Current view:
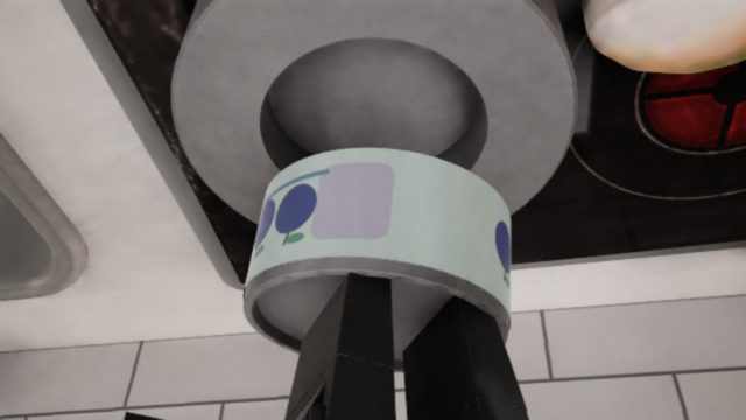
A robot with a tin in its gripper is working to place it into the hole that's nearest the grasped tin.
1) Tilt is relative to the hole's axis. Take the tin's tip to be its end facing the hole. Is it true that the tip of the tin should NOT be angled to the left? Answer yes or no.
no

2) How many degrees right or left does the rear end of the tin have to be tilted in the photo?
5° right.

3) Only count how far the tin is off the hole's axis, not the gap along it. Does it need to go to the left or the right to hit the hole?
left

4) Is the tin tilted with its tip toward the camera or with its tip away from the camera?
It's tilted 10° with its tip toward the camera.

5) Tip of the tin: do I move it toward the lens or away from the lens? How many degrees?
Away from the lens, 10°

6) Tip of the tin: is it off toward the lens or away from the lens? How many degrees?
Toward the lens, 10°
